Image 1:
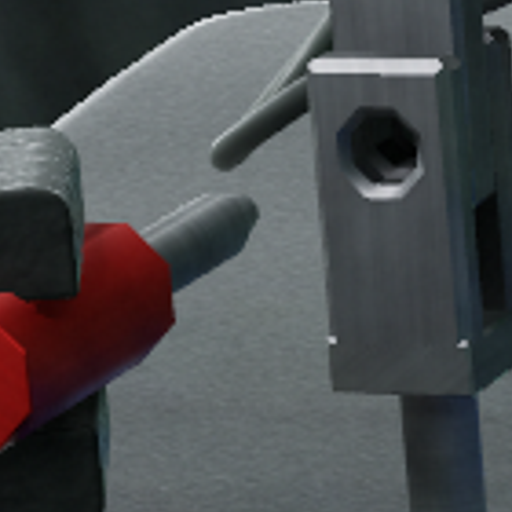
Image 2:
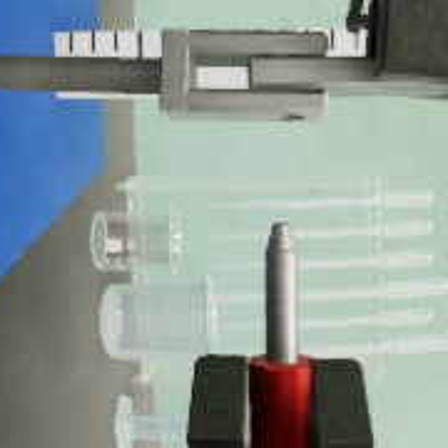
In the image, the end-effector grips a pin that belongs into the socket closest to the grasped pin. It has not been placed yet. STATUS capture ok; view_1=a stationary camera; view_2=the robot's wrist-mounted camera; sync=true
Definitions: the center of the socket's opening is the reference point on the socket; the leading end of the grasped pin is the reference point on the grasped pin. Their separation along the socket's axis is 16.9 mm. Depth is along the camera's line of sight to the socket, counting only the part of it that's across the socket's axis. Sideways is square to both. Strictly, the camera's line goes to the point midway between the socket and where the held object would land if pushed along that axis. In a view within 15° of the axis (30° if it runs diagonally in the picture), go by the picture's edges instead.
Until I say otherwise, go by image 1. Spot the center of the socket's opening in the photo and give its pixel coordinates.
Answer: [380, 152]
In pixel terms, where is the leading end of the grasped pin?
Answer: [243, 210]
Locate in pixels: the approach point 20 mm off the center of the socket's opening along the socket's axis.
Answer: [262, 219]
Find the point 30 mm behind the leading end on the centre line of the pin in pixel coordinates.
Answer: [56, 323]
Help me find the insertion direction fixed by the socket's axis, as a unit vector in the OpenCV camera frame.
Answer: [0.46, -0.30, 0.83]
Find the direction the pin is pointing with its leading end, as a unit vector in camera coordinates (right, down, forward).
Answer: [0.44, -0.31, 0.84]
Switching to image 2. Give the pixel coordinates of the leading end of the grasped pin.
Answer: [281, 222]
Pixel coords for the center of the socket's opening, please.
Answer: [282, 116]
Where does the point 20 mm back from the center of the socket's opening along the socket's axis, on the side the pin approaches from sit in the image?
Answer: [283, 242]
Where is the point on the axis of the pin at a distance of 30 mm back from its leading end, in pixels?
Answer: [282, 408]
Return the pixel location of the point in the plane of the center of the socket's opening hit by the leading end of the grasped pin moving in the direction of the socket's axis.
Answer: [281, 113]
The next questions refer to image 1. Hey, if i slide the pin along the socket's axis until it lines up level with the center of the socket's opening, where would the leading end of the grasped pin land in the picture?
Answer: [342, 155]
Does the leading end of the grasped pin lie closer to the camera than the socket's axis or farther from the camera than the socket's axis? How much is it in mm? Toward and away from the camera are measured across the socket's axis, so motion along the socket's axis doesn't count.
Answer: farther, 3 mm
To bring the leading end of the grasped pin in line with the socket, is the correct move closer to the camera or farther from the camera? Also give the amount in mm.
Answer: closer, 3 mm
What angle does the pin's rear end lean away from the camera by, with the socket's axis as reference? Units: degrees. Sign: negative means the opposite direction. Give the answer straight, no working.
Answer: -1
